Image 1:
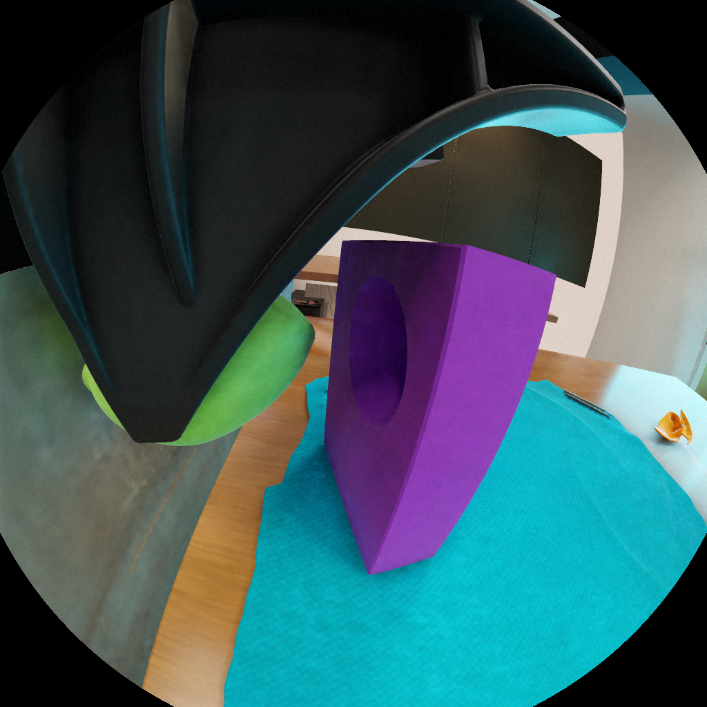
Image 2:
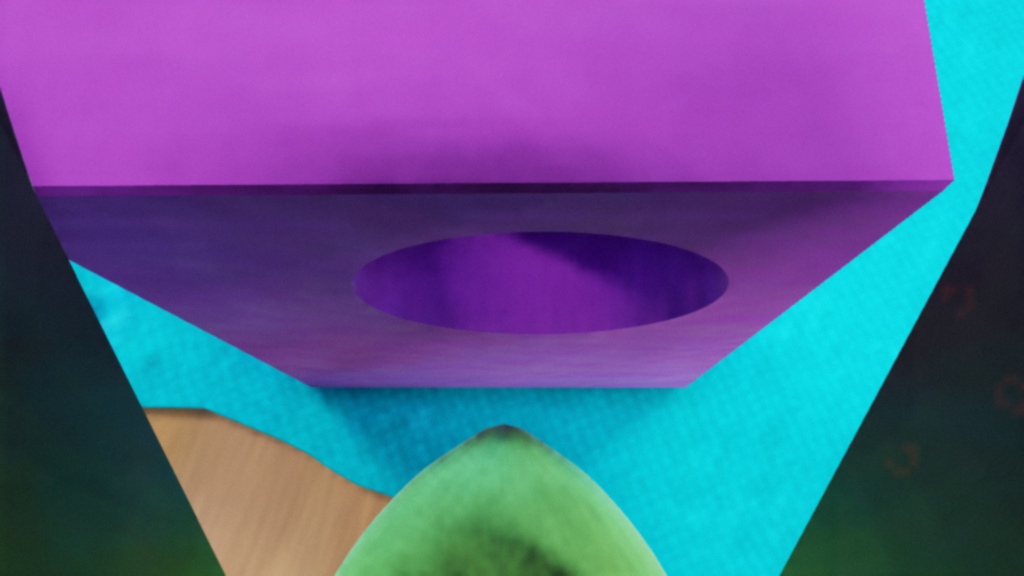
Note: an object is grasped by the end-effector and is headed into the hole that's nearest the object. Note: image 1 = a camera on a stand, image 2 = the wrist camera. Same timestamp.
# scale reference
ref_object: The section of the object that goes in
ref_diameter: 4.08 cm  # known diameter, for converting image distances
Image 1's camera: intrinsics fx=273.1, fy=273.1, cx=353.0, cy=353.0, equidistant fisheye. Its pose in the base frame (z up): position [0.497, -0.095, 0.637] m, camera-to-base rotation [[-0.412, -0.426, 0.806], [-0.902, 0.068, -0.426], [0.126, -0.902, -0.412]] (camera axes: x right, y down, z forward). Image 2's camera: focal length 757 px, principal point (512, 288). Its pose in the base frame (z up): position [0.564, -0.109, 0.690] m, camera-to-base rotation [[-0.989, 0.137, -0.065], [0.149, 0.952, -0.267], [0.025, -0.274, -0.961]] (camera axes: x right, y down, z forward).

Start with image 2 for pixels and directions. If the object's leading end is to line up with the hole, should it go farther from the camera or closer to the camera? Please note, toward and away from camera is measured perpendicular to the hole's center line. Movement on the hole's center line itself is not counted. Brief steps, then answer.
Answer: Image 2: leading end at (503, 424), hole at (538, 294)
Image 1: leading end at (315, 331), hole at (370, 351)
Let g be the gap along the axis, d the offset away from image 2's camera, and s the offset to the right in image 2
s ≈ -3.8 mm
In image 2 it looks 13.3 mm out along the axis: 0.96 g + 0.27 d + 0.01 s = 13.3
In image 1 it looks -5.3 mm across the axis (down is positive): 0.92 d + 0.39 s = -5.3
Solving: g = 15.1 mm, d = -4.1 mm
Answer: Farther
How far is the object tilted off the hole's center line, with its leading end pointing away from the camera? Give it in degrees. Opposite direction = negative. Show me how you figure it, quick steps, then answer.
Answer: If it were straight, the object would be seen about 84° from end-on
It's seen about 95° from end-on
Its tail end leans 95 - 84 = 11° farther from the camera, so its leading end points closer to the camera
Answer: -11
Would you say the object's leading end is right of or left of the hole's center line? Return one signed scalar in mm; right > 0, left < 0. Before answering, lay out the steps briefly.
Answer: Leading end at (503, 424), hole at (538, 294)
Gap along the axis ≈ 15.0 mm
Pushed straight in, it lands at (505, 284)
Its miss has a component of 33.9 px left
Scale that way ≈ 8.98 px/mm
Offset = 33.9 / 8.98 = 3.8 mm
Answer: -3.8
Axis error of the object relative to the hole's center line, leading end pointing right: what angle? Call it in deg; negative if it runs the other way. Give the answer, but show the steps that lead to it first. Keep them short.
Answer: Leading end at (503, 424)
10 mm back along its center line: (503, 522)
If it were straight, that would be at (503, 525)
The difference has a component of 0.6 px left
At about 9.9 px/mm, that's 0.6 / 9.9 = 0.1 mm
Its tail end leans asin(0.1 / 10) = 1° that way, so its leading end points right
Answer: 1
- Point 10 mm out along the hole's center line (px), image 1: (335, 351)
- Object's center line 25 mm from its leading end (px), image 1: (223, 348)
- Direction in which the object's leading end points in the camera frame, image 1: [0.96, -0.18, 0.21]
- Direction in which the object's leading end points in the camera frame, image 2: [0.01, -1.00, 0.08]
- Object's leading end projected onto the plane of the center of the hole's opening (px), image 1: (368, 332)
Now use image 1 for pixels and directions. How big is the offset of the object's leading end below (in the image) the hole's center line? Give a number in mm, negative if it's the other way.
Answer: -5.2
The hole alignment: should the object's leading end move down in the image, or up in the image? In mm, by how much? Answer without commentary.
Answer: 5.2 mm down
